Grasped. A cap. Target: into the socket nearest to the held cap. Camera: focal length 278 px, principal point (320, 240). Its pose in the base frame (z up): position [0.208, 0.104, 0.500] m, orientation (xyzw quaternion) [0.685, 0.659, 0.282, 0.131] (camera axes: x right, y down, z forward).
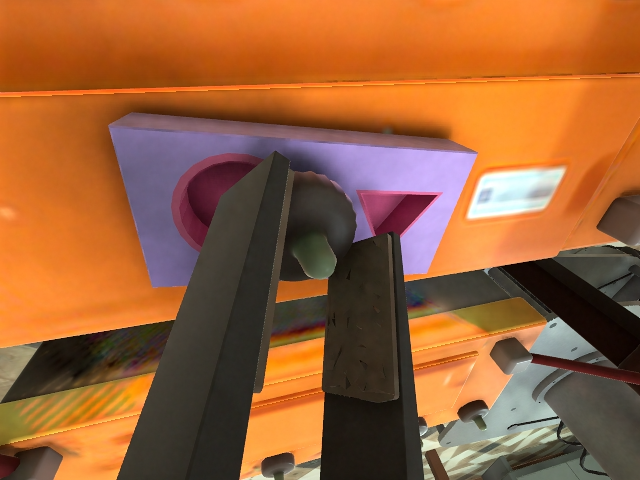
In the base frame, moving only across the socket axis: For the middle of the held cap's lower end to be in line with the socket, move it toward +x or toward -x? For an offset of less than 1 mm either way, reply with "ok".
+x
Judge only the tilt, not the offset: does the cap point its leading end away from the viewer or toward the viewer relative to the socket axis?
toward
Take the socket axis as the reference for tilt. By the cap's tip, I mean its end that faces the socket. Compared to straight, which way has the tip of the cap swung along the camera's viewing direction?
Toward the camera
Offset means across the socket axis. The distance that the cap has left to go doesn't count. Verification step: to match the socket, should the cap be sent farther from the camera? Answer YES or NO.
YES
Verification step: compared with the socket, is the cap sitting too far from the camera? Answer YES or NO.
NO
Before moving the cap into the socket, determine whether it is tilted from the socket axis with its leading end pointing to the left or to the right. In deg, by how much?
left, 8°
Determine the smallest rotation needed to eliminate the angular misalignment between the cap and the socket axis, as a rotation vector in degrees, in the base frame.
[8, -2, 0]
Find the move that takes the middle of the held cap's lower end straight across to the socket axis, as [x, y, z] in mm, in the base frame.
[1.8, -18.3, 0.0]
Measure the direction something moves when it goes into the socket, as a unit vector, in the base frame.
[0.00, 0.00, -1.00]
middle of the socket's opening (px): (239, 215)
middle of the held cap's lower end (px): (296, 222)
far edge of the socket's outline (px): (248, 258)
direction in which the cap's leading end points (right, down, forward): [-0.35, -0.55, 0.76]
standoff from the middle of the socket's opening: 11.4 mm
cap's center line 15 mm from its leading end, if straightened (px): (304, 249)
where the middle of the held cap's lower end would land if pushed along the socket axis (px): (292, 206)
